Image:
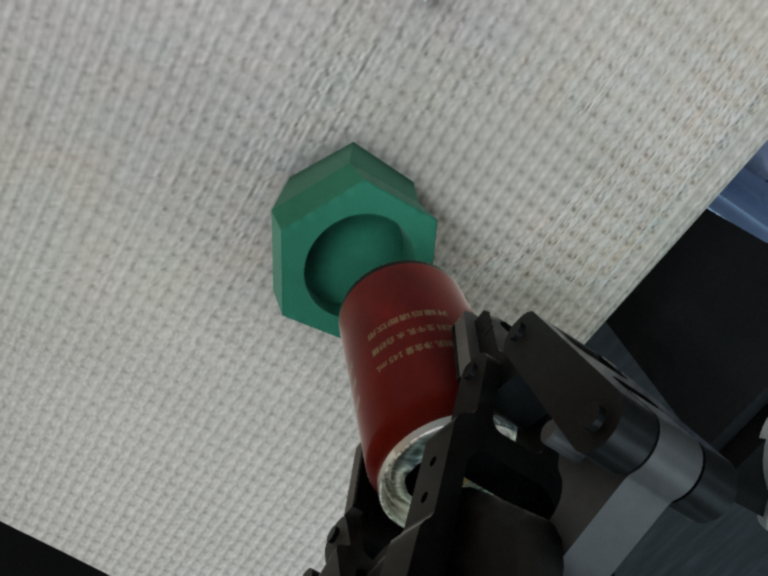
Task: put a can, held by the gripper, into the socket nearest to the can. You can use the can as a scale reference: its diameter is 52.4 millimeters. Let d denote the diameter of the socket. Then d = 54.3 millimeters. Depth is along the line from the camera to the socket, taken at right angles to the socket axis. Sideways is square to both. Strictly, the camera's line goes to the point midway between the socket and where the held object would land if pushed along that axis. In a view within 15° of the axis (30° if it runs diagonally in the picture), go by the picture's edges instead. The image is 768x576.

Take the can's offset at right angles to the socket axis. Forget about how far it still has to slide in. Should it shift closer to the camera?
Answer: Yes
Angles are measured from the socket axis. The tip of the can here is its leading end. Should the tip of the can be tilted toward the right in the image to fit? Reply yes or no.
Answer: no
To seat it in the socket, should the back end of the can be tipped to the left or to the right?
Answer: right
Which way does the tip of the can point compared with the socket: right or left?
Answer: Right
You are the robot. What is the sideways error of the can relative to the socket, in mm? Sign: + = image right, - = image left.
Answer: +3.1 mm
